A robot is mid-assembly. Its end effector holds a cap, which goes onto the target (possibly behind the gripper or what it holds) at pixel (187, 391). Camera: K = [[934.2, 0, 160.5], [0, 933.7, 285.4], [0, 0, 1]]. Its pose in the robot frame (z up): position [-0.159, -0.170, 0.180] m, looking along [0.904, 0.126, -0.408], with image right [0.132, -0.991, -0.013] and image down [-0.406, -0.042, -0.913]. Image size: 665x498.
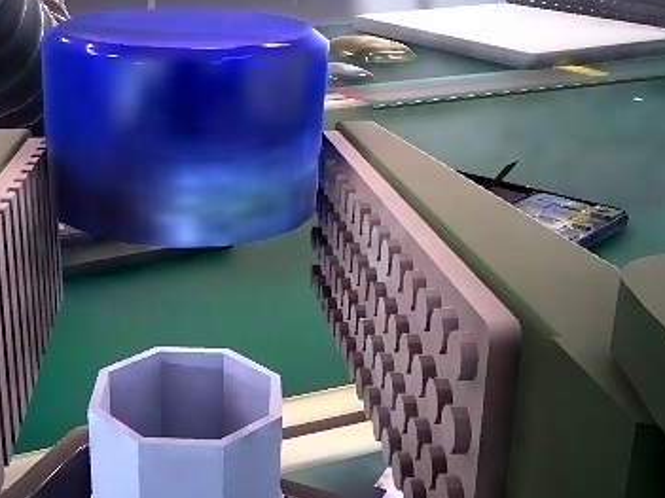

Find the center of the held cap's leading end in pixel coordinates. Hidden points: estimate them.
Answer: [181, 198]
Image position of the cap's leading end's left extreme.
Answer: [48, 196]
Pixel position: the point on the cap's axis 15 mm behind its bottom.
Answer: [183, 81]
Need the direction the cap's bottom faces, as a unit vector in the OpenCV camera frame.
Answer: [0.00, 0.91, 0.41]
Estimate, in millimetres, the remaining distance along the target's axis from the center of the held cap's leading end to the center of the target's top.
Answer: 29.8 mm
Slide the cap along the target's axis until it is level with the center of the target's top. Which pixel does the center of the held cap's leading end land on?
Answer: [182, 398]
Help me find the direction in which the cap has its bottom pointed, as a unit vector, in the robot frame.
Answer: [0.00, 0.02, -1.00]
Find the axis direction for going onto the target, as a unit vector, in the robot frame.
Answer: [0.00, 0.00, -1.00]
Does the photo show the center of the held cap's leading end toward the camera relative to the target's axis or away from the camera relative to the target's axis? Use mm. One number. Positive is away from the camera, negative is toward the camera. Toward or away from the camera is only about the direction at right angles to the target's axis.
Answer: -1.8
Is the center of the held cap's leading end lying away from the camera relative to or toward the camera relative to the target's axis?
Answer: toward
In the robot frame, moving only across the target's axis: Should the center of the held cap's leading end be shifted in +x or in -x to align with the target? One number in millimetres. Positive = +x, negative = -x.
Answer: 1.9
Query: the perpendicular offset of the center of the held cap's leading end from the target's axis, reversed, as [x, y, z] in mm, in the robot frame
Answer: [1.9, -0.4, 0.0]
